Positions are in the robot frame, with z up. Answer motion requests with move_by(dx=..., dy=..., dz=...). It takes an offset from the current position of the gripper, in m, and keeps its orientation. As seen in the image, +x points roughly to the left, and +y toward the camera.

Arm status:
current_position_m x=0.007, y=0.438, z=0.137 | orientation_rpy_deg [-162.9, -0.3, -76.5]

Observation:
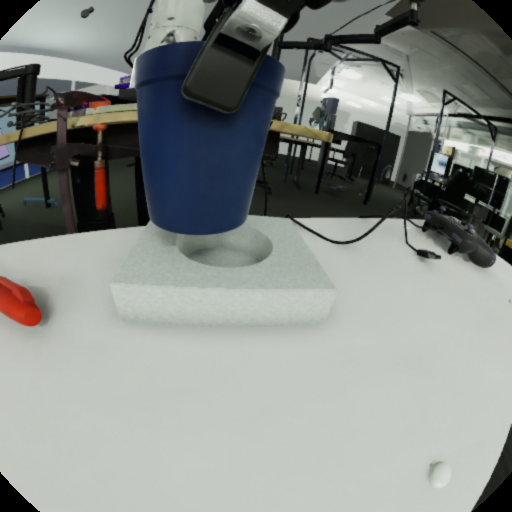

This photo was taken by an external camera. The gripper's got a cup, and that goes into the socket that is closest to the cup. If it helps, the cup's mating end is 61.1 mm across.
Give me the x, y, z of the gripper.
x=0.007, y=0.438, z=0.137
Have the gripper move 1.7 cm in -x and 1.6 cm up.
move_by(dx=-0.017, dy=0.000, dz=0.016)
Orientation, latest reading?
[-162.9, -0.3, -76.5]
